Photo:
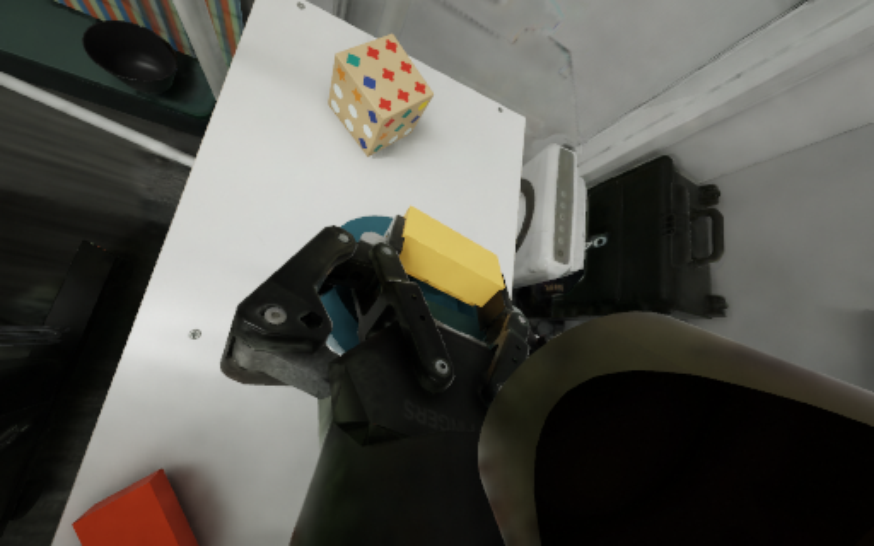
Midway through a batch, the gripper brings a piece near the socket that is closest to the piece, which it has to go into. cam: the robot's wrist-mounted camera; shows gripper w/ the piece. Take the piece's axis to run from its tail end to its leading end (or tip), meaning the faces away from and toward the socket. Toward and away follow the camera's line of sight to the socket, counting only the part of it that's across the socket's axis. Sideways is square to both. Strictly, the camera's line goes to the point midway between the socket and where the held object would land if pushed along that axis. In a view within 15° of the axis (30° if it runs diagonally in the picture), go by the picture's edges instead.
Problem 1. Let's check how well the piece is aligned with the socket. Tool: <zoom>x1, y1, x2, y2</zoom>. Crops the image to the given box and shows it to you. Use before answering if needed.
<zoom>330, 210, 540, 420</zoom>
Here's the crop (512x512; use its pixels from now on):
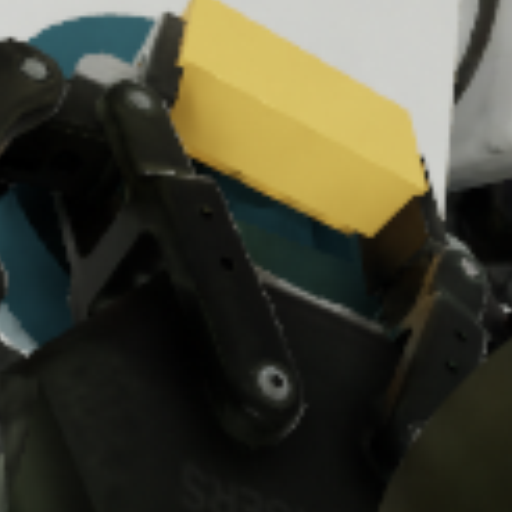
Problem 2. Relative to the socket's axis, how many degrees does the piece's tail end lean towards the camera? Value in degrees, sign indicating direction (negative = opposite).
0
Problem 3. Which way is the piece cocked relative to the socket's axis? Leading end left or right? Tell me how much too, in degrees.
left, 1 degree
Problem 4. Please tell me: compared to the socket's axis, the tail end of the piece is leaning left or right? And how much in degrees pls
right, 1 degree
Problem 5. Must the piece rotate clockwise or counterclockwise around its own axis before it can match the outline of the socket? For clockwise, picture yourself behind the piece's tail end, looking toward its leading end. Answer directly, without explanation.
counterclockwise
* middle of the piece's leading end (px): (256, 154)
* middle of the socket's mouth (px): (241, 175)
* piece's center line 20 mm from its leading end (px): (301, 99)
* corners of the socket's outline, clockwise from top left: (128, 86), (335, 176), (354, 264), (117, 173)
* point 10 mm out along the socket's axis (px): (262, 148)
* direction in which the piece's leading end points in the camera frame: [-0.53, 0.65, 0.54]
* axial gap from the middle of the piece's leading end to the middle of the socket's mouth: 6.7 mm
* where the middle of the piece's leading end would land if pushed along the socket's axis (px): (242, 172)
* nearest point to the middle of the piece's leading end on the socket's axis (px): (255, 157)
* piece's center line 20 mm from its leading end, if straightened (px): (301, 98)
